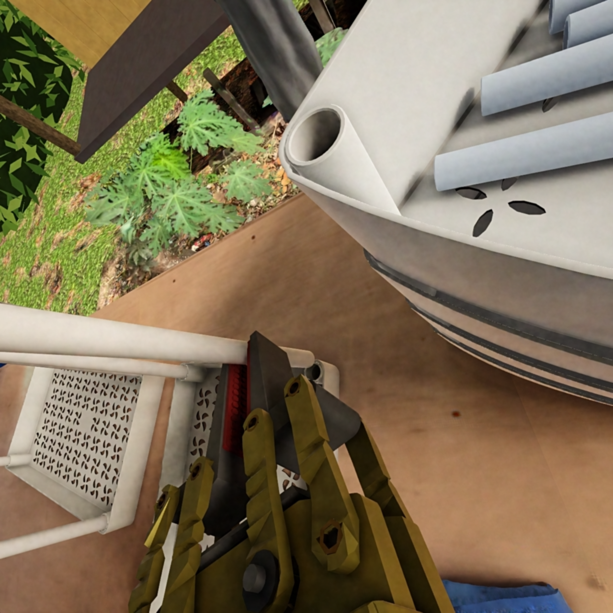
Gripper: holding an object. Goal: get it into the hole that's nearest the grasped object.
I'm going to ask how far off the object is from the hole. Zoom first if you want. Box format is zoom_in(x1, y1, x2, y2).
zoom_in(250, 310, 350, 410)
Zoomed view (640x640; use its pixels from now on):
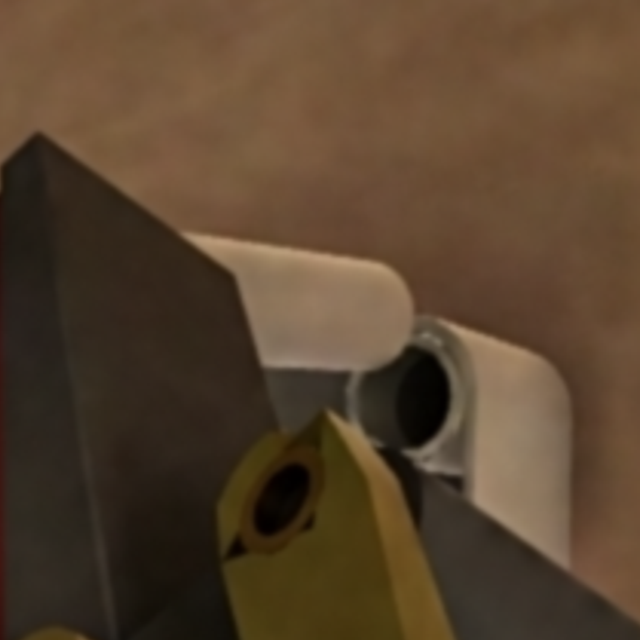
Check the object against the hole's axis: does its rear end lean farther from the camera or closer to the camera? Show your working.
If it were straight, the object would be seen about 32° from end-on
It's seen about 27° from end-on
Its rear end leans 32 - 27 = 5° closer to the camera, so its leading end points farther from the camera
Answer: Closer
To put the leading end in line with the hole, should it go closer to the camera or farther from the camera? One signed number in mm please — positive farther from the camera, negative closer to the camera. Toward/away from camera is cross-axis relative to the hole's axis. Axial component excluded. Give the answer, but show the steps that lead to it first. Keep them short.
Leading end at [366, 316], hole at [402, 397]
Gap along the axis ≈ 13.8 mm
Pushed straight in, it lands at [425, 330]
Its miss has a component of 8.9 px closer to the camera
Scale that way ≈ 7.32 px/mm
Offset = 8.9 / 7.32 = 1.2 mm
Answer: 1.2
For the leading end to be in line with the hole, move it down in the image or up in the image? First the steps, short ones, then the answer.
Leading end at [366, 316], hole at [402, 397]
Gap along the axis ≈ 13.8 mm
Pushed straight in, it lands at [425, 330]
Its miss has a component of 69.9 px up in the image
Scale that way ≈ 8.57 px/mm
Offset = 69.9 / 8.57 = 8.2 mm
Answer: Down
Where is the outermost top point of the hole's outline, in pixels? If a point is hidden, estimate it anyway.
[413, 344]
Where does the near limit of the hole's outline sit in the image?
[447, 407]
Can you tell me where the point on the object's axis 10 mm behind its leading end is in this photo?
[324, 311]
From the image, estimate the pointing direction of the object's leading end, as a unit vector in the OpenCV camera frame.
[0.46, 0.19, 0.87]
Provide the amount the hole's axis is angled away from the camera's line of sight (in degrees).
30
